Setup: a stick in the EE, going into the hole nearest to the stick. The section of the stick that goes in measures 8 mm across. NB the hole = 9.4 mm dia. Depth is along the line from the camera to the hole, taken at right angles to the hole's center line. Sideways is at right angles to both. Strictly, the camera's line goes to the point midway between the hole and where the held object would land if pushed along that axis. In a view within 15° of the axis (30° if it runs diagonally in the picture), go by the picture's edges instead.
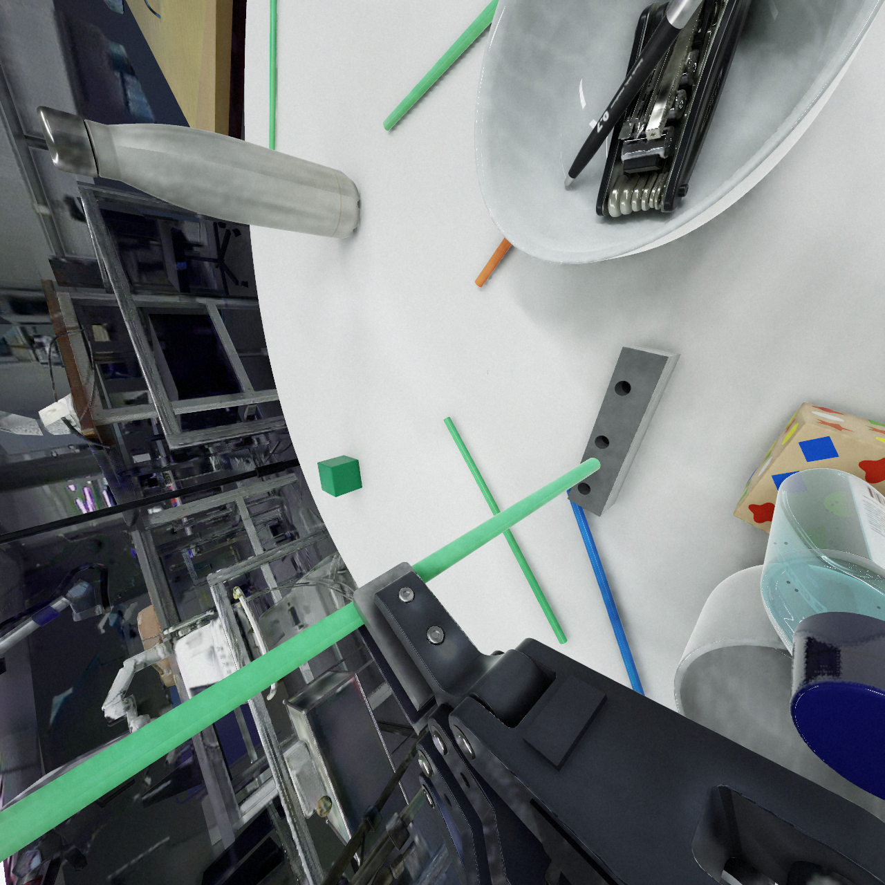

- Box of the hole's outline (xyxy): [594, 435, 609, 449]
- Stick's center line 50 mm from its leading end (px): (545, 494)
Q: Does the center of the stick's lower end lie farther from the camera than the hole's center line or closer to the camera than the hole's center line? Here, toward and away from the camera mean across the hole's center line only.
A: Closer
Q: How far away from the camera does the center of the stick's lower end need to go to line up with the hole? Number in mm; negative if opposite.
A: 4.0
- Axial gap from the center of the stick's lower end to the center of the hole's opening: 33.9 mm
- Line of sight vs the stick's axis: 34°
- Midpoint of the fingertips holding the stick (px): (379, 592)
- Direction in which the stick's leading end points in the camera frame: [0.76, -0.28, 0.58]
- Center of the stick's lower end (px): (593, 464)
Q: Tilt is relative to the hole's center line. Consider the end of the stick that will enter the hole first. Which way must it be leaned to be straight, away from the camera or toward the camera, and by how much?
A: Away from the camera, 6°
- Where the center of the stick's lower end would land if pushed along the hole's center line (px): (615, 450)
